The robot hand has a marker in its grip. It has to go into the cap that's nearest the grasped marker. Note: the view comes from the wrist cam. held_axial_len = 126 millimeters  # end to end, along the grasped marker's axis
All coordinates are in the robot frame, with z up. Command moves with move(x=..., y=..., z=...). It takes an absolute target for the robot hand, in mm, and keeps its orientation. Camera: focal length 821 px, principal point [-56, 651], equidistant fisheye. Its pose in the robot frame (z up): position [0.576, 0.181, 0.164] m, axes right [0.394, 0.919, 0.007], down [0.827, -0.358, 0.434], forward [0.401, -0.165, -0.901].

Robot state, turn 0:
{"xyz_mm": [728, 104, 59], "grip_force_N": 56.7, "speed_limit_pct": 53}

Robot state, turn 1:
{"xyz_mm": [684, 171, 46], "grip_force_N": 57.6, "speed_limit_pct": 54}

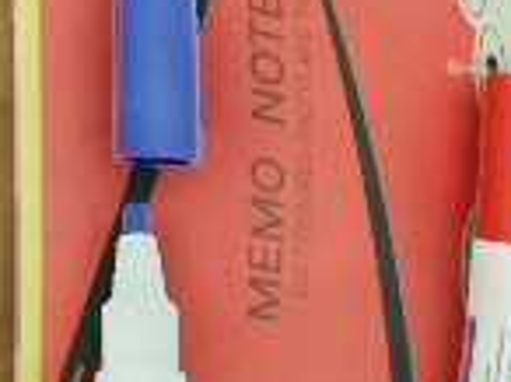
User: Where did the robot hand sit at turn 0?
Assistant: [728, 104, 59]

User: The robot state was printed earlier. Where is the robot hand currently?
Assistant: [684, 171, 46]

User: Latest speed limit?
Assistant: 54%
